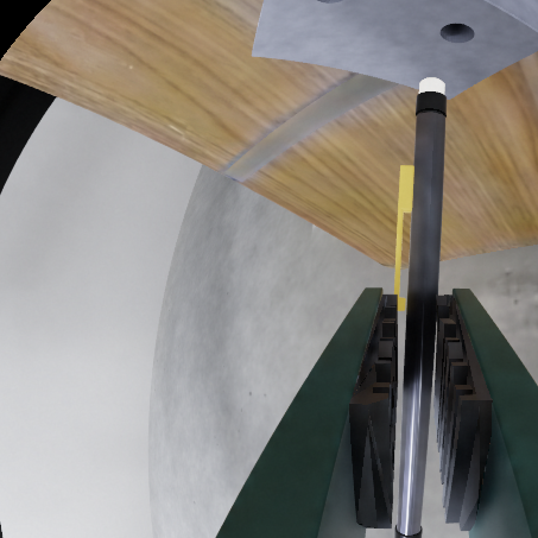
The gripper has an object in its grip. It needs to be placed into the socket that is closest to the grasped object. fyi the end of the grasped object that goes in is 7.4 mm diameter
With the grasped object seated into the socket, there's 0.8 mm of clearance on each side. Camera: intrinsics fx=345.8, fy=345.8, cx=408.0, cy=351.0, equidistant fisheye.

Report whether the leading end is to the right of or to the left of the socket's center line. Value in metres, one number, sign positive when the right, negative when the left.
-0.006
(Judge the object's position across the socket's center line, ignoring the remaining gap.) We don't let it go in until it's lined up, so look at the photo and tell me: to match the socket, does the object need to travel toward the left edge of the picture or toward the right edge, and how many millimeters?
Toward the right edge, 6 mm
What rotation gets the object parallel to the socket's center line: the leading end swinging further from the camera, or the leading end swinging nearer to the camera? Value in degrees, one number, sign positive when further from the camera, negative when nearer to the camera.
+1
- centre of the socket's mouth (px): (457, 33)
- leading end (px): (432, 82)
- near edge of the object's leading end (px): (432, 75)
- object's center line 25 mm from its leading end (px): (428, 170)
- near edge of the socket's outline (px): (458, 23)
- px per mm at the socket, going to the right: 3.8
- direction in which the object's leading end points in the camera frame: [0.05, -0.97, -0.22]
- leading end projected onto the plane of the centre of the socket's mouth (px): (434, 31)
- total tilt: 1 deg
